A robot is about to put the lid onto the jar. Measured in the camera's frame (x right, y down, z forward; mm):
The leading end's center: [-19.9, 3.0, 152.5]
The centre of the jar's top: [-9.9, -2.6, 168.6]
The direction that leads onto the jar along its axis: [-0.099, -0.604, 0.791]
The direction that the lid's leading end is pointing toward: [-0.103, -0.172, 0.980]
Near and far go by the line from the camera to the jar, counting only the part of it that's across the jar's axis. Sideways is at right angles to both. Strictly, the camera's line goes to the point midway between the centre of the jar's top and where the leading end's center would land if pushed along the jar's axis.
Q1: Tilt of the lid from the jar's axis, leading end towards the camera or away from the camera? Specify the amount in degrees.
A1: Away, 27 degrees
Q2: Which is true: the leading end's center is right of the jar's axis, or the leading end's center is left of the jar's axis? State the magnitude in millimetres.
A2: Left, 11.6 mm
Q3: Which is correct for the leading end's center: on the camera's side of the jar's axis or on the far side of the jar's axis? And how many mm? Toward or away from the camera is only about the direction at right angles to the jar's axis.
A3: Camera's side, 5.1 mm
